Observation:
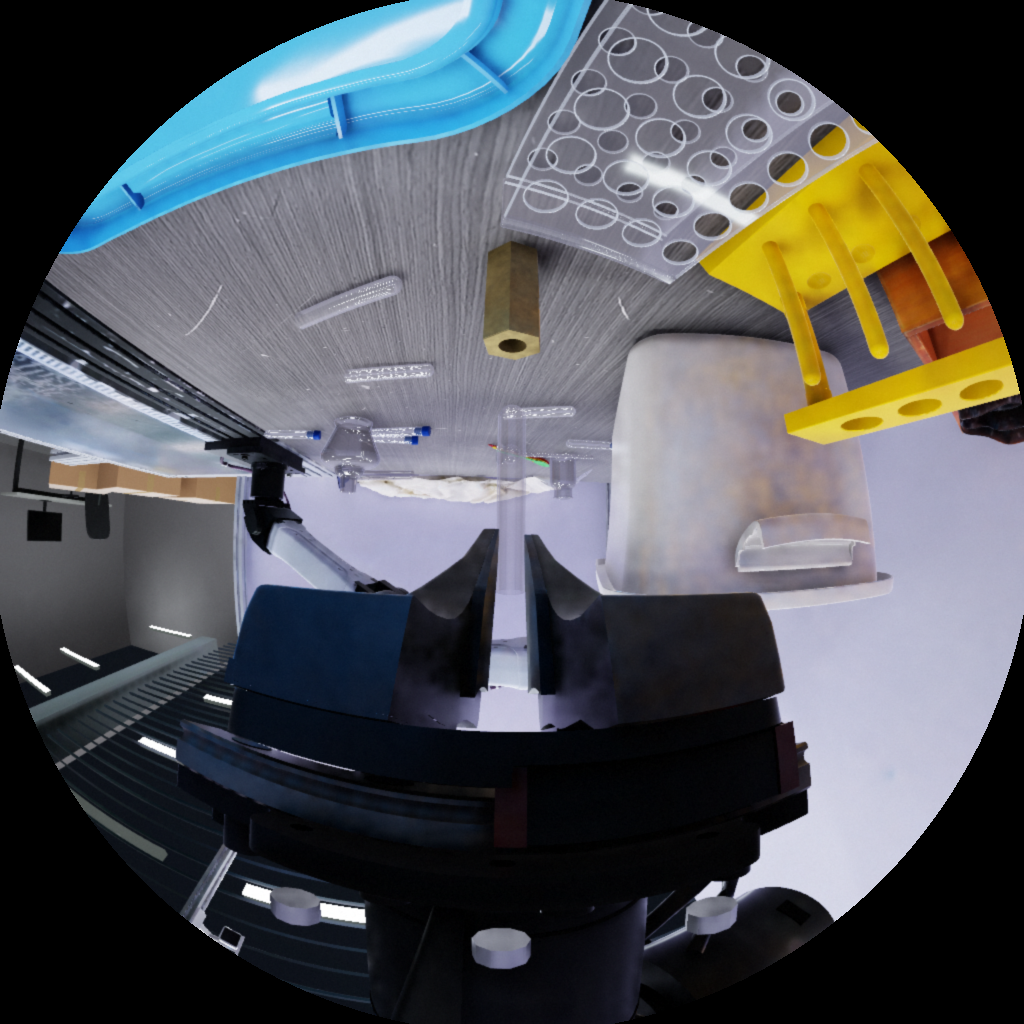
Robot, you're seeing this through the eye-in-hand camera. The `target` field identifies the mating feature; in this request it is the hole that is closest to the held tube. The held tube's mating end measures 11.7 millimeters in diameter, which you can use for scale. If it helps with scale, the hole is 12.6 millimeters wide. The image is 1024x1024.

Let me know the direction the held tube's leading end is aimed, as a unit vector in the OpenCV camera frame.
[0.01, -1.00, 0.00]

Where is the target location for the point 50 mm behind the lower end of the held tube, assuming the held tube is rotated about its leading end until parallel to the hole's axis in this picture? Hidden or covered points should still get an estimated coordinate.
(510, 524)

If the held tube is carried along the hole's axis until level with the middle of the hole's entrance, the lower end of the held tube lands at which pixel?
(512, 346)

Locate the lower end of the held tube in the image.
(512, 405)

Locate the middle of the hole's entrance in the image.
(512, 346)

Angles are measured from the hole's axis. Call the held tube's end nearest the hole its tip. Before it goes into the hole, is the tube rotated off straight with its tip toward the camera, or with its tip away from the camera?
It's rotated with its tip toward the camera.

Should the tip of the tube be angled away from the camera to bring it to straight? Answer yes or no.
yes

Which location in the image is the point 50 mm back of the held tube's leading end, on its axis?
(510, 524)
